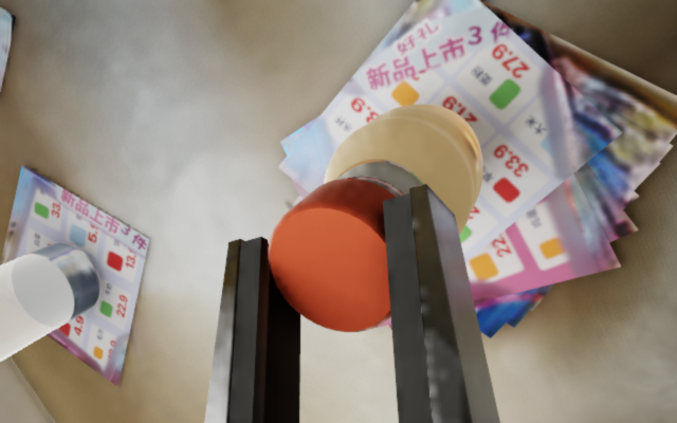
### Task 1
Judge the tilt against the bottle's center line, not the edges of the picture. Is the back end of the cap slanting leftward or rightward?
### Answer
It slants leftward.

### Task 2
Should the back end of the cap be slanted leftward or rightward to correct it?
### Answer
It should be slanted rightward.

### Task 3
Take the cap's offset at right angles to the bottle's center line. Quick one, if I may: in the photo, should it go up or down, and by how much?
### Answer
Up, 2 mm

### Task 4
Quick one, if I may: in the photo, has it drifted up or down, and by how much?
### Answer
Down, 2 mm

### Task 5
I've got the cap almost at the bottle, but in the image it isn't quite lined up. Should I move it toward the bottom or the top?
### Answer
top

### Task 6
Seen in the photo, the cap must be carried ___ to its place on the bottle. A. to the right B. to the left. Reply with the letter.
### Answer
A

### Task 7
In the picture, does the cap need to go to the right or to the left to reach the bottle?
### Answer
It needs to go to the right.

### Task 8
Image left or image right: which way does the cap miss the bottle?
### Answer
Image left

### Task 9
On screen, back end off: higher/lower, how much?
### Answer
Lower, 6°

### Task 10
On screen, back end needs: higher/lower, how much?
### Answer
Higher, 6°
